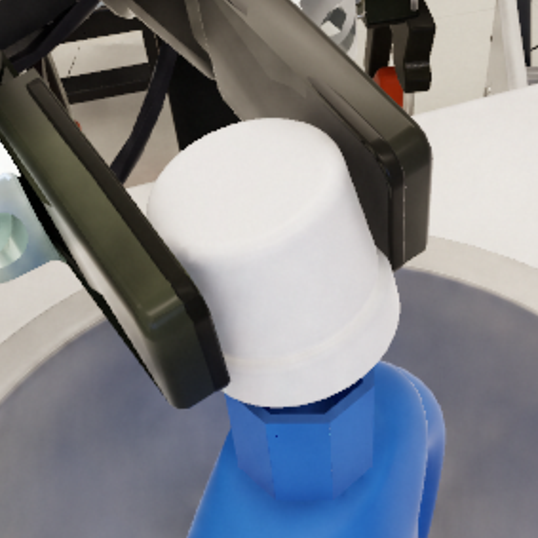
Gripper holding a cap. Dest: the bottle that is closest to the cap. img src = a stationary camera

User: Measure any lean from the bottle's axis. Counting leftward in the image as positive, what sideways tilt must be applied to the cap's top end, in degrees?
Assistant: -12°
